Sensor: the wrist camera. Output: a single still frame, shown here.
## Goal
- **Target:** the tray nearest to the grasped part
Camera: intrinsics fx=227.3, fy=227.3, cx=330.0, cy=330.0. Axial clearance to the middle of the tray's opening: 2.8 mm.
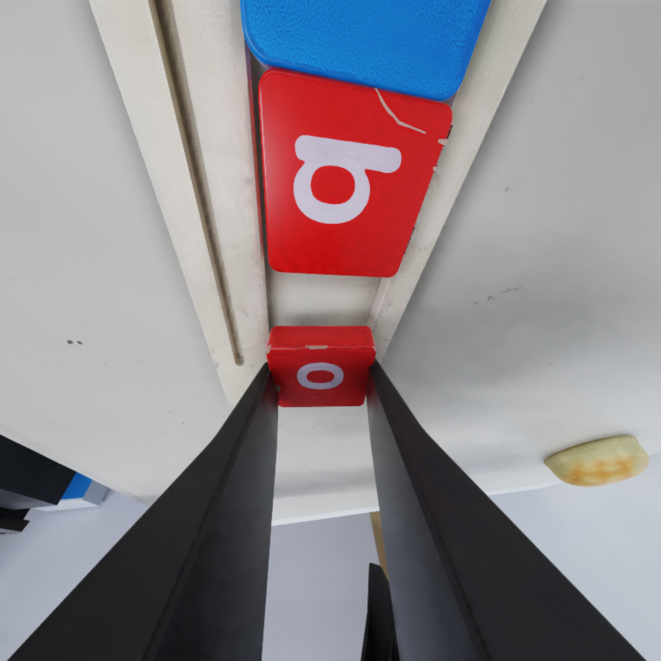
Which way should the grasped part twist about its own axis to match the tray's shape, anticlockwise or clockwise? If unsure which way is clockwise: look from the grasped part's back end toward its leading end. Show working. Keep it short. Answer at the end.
Across its leading end, its midline runs from [275, 359] to [365, 359]
Matched to the tray, that would run from [275, 356] to [364, 362]
So it's rolled about 6° anticlockwise
So: clockwise
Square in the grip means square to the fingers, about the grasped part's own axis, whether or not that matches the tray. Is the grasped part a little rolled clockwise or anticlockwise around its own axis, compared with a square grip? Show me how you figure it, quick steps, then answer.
Across its leading end, its midline runs from [275, 359] to [365, 359]
Square in the fingers, that would run from [276, 361] to [365, 357]
So it's rolled about 3° clockwise
So: clockwise
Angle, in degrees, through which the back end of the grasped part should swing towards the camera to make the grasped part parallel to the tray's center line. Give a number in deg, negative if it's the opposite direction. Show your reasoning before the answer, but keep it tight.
If it were straight, the grasped part would be seen about 52° from end-on
It's seen about 49° from end-on
Its back end leans 52 - 49 = 3° nearer to the camera, so its leading end points further from the camera
So: -3
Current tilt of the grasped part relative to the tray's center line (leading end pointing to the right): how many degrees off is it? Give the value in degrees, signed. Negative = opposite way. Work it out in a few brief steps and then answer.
Leading end at [321, 359]
10 mm back along its center line: [321, 383]
If it were straight, that would be at [324, 384]
The difference has a component of 2.7 px to the left
At about 3.14 px/mm, that's 2.7 / 3.14 = 0.9 mm
Its back end leans asin(0.9 / 10) = 5° that way, so its leading end points to the right
So: 5
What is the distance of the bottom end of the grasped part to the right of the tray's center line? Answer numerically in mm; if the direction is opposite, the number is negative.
0.5
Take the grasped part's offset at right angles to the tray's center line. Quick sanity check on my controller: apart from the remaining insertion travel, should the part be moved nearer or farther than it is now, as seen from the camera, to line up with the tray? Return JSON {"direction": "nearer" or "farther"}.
{"direction": "nearer"}
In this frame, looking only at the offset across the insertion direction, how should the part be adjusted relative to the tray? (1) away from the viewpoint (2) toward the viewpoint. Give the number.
2
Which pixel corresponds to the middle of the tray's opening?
[318, 350]
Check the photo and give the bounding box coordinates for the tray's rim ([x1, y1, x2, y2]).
[260, 254, 396, 402]
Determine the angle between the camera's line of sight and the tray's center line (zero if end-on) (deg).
50
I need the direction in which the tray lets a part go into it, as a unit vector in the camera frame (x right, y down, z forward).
[-0.12, -0.70, 0.71]
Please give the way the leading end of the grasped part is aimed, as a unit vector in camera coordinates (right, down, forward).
[-0.04, -0.67, 0.74]
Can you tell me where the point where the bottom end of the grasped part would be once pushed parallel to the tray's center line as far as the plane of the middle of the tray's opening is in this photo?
[320, 353]
